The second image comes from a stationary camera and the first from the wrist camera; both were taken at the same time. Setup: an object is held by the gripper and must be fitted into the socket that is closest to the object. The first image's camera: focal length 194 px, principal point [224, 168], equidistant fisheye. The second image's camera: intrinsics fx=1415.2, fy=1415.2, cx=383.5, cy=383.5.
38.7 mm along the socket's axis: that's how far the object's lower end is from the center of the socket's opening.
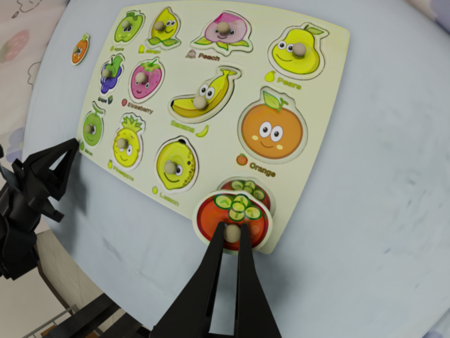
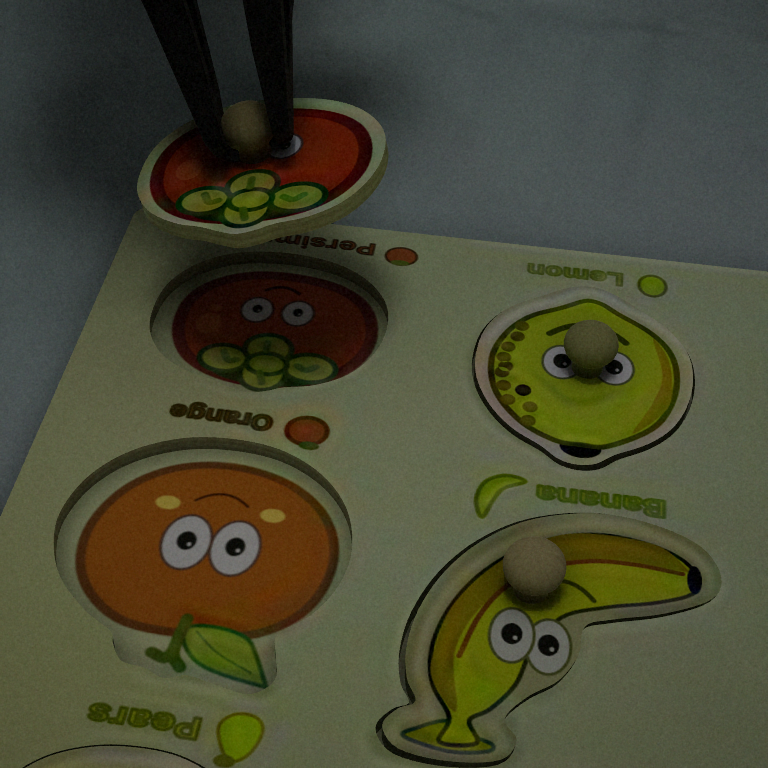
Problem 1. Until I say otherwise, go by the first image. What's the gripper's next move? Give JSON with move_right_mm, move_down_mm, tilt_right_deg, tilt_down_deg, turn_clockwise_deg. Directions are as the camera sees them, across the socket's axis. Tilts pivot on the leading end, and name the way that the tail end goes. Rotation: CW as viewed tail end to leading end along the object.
{"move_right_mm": 0.6, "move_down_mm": -2.0, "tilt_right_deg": -10, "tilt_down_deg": -2, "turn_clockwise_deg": 0}
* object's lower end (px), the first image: [232, 222]
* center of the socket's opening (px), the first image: [244, 204]
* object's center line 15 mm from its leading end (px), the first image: [230, 232]
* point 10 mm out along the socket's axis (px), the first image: [241, 207]
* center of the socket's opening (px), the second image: [269, 316]
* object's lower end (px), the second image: [264, 175]
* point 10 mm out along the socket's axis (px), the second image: [268, 283]
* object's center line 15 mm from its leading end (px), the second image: [248, 117]
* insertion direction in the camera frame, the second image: [-0.02, 0.71, 0.70]
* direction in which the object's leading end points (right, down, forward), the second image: [0.16, 0.70, 0.69]
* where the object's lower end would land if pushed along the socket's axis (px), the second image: [270, 310]
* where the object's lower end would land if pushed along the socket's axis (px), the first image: [243, 206]
